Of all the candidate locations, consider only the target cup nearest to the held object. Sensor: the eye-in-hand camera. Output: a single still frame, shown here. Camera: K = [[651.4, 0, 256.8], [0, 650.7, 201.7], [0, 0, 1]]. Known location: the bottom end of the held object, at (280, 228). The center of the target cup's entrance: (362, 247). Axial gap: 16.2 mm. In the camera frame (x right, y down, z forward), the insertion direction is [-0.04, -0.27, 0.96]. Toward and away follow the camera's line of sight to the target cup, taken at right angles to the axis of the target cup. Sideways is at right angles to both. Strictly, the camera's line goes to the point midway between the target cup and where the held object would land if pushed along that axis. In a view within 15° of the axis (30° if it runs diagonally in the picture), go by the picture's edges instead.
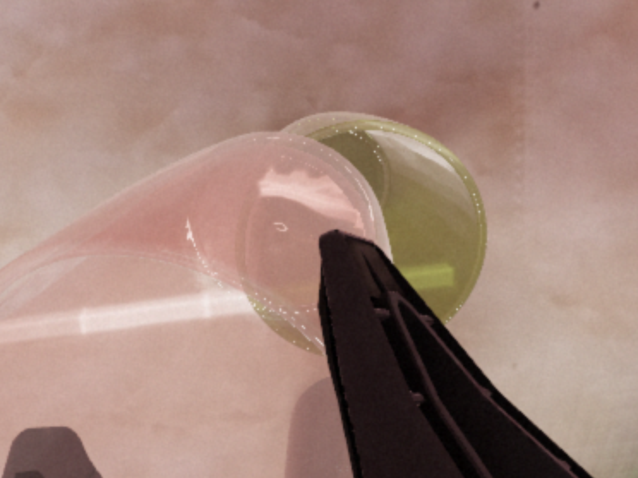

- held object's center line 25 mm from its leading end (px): (257, 270)
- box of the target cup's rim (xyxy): [246, 132, 480, 355]
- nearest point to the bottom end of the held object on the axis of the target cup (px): (373, 266)
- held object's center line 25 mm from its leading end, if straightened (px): (287, 259)
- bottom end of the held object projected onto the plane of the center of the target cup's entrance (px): (276, 213)
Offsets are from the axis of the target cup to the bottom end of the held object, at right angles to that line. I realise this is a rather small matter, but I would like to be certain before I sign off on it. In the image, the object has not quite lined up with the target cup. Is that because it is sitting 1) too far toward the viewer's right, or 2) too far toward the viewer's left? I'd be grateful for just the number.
2
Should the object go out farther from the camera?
Yes
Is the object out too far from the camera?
No
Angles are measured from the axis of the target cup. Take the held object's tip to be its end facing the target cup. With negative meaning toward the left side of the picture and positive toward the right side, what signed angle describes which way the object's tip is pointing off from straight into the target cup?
+20°
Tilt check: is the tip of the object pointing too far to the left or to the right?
right
